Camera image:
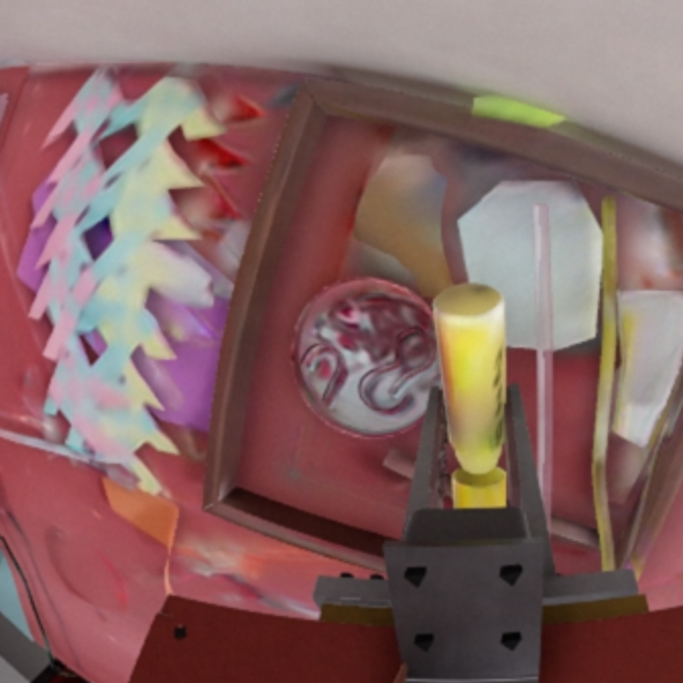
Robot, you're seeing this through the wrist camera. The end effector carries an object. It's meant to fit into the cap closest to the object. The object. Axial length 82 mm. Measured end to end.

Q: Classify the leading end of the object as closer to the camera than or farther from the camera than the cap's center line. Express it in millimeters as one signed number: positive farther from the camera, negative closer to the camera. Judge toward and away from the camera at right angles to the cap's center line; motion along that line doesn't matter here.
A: +1.7
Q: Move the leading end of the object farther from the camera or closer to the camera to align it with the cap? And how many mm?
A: closer, 1.7 mm
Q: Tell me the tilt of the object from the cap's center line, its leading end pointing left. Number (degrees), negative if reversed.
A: -1
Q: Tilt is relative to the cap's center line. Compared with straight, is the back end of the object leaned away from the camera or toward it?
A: Toward the camera
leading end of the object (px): [478, 459]
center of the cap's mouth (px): [479, 475]
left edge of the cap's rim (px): [455, 475]
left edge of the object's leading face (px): [459, 459]
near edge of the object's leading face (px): [479, 474]
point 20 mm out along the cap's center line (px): [478, 434]
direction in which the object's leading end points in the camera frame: [0.07, 0.81, 0.58]
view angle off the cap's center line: 64 degrees
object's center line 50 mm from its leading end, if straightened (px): [475, 349]
